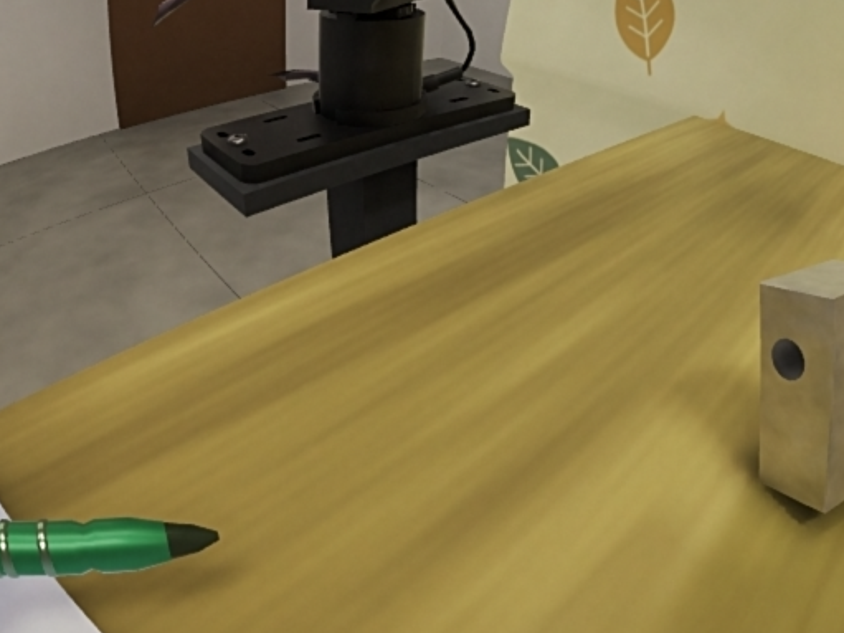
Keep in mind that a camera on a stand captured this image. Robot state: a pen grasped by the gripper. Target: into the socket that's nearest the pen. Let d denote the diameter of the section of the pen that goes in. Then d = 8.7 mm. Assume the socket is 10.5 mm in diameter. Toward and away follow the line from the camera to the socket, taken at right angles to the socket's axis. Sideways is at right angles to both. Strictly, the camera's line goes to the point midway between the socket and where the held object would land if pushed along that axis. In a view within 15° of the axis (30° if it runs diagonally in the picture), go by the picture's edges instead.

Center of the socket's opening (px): [787, 359]
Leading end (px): [218, 535]
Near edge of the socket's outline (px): [802, 353]
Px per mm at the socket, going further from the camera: 3.0
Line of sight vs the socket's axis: 45.5°
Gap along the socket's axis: 122.7 mm
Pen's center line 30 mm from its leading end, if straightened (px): [63, 560]
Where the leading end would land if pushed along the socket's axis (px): [773, 362]
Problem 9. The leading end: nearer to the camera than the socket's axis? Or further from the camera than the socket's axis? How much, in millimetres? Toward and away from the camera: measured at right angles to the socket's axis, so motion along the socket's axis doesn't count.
Further, 4.9 mm
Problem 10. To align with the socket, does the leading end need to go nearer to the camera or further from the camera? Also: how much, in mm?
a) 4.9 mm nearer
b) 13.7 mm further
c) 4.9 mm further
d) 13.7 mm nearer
a
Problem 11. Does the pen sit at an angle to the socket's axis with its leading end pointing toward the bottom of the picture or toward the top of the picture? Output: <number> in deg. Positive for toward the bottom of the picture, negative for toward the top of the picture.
4.0
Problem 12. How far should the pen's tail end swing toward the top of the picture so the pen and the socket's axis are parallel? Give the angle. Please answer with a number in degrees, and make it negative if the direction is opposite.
-4.0
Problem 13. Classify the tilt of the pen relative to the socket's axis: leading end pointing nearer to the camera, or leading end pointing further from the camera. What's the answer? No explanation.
Further
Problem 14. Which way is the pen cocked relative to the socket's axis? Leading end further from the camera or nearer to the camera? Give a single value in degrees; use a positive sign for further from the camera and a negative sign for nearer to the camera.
14.6
